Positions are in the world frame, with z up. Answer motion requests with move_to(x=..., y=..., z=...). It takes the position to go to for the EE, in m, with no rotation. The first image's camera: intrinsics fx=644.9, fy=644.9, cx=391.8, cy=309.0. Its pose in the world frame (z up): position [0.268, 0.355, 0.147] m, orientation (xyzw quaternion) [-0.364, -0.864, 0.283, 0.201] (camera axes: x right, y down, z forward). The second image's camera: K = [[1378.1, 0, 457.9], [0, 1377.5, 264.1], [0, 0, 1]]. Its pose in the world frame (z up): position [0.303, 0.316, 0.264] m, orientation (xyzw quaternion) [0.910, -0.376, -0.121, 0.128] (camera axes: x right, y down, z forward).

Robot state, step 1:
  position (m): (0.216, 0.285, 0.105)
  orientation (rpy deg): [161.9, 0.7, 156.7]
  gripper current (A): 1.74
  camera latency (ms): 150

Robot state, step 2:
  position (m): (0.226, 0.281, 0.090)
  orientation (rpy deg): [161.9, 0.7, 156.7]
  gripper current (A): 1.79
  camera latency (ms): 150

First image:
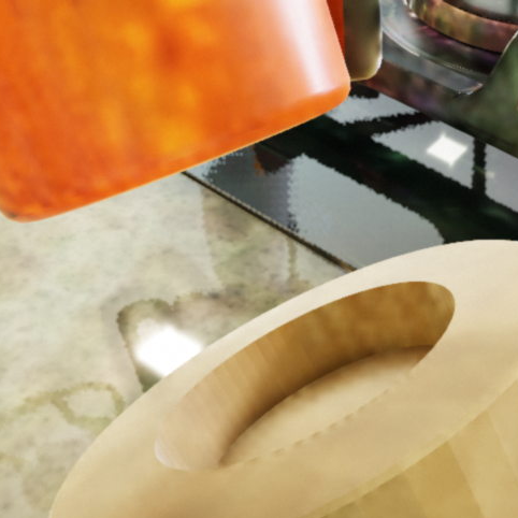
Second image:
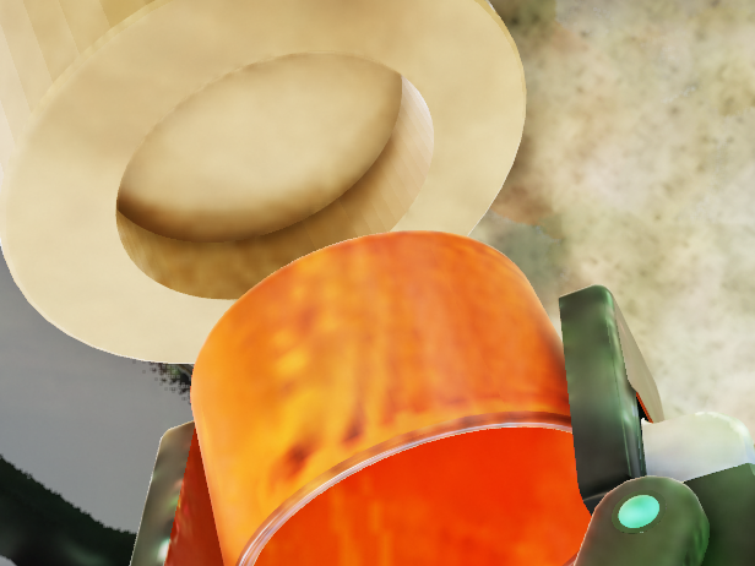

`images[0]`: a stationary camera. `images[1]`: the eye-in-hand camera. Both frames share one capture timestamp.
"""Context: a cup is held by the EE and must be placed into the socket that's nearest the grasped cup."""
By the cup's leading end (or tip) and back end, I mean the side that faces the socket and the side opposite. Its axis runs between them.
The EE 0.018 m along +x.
move_to(x=0.244, y=0.281, z=0.090)

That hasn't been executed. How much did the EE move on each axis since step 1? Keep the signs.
(0.010, -0.004, -0.015)
